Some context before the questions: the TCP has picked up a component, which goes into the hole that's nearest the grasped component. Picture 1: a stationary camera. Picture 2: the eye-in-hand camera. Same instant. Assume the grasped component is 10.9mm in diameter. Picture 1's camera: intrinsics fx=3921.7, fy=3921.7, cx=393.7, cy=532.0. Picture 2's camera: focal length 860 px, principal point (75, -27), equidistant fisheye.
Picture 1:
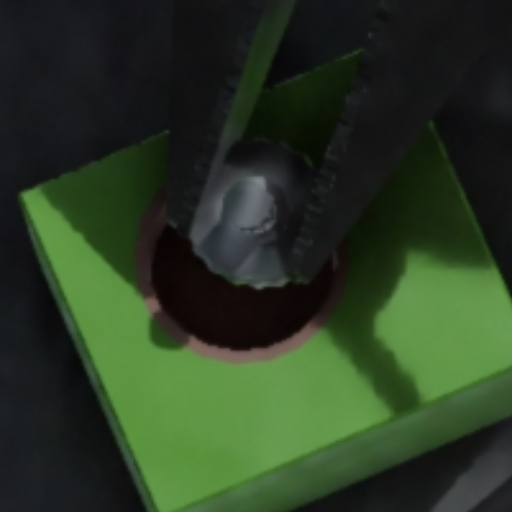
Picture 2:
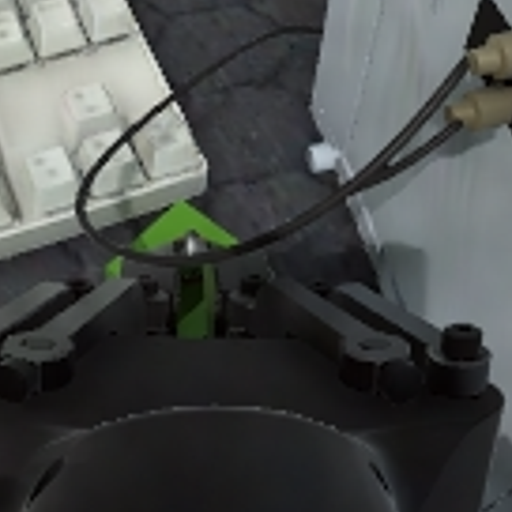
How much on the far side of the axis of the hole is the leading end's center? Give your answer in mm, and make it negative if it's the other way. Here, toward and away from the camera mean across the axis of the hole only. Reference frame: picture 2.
-3

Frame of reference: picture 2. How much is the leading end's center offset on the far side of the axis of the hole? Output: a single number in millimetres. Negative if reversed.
-3

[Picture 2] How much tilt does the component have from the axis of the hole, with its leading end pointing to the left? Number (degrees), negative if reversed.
1.4

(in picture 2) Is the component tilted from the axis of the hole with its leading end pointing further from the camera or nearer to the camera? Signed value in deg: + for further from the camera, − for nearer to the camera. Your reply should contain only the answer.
-9.0

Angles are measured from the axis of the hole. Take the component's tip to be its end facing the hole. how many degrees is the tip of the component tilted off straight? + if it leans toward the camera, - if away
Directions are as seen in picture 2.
+9.0°
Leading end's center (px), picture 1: (263, 216)
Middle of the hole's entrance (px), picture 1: (241, 257)
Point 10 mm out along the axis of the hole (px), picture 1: (240, 232)
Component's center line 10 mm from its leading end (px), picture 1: (249, 207)
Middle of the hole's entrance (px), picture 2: (190, 259)
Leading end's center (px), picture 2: (189, 263)
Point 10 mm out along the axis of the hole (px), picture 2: (191, 241)
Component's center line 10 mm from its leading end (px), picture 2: (191, 240)
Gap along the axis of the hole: 3 mm
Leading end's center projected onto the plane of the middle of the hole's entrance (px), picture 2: (188, 268)
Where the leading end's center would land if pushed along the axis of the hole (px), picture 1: (263, 224)

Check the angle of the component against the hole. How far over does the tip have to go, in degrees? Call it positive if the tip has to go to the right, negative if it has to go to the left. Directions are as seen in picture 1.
-5.4°

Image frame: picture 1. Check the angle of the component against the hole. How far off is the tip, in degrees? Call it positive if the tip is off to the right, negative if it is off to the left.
+5.4°
